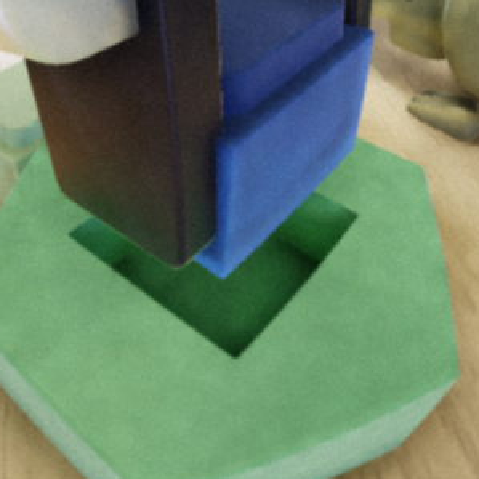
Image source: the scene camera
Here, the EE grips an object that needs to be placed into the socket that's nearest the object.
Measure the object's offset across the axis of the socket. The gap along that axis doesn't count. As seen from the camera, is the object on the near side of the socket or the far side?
far
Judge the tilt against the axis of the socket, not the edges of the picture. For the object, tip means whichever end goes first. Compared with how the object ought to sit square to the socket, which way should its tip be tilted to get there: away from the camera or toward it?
Toward it
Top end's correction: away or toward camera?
away
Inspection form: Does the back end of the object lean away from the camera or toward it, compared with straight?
The back end leans 2° toward the camera.
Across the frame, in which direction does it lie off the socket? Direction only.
left
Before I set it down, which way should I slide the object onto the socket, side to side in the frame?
Right
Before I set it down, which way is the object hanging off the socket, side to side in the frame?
Left
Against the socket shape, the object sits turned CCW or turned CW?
CW
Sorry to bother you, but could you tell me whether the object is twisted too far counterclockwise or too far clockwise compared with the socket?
Clockwise
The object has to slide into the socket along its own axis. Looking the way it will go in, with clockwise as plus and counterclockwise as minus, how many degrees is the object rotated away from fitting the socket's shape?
+2°
